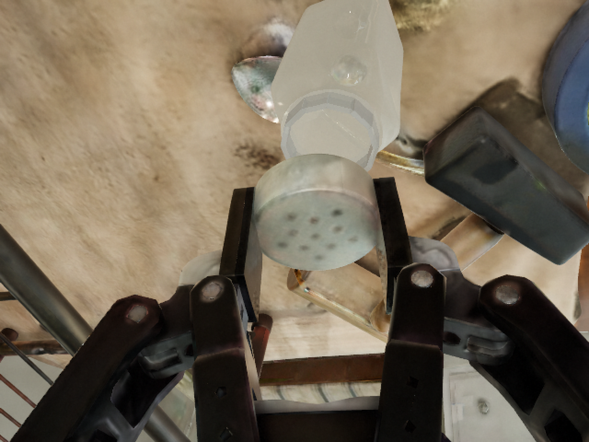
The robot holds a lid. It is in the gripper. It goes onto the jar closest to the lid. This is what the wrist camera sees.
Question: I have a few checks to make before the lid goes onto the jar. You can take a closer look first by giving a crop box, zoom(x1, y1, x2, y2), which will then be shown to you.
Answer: zoom(160, 20, 420, 280)
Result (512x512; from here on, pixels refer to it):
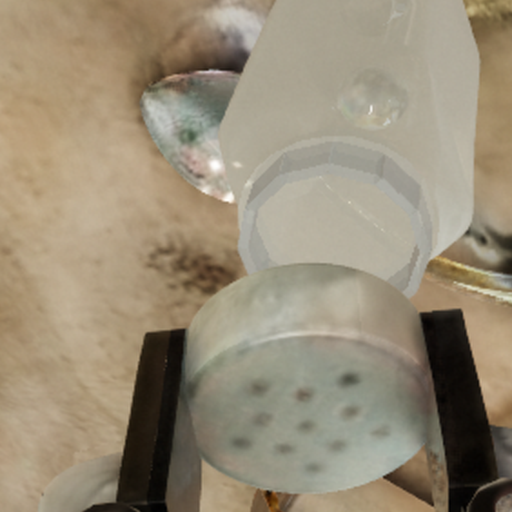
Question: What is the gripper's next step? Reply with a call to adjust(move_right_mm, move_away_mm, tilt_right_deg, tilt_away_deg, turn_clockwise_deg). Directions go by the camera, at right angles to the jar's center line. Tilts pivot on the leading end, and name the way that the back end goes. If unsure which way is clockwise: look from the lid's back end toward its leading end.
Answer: adjust(1.1, -4.5, -10, -4, 0)
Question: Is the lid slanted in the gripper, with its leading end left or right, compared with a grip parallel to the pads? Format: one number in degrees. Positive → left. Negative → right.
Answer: 0
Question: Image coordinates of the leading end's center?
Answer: [304, 351]
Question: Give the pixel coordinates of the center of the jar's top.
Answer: [332, 250]
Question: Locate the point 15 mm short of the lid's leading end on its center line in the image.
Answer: [307, 418]
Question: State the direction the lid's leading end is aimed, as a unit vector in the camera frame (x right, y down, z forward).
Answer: [0.00, -0.74, 0.68]
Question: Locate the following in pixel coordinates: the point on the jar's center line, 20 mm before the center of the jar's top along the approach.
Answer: [318, 317]
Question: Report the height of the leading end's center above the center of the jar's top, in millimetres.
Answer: 24.0 mm
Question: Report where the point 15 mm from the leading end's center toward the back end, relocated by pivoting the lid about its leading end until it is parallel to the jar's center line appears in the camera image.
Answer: [292, 412]
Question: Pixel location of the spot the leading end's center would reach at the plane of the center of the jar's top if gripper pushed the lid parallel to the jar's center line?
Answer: [322, 269]
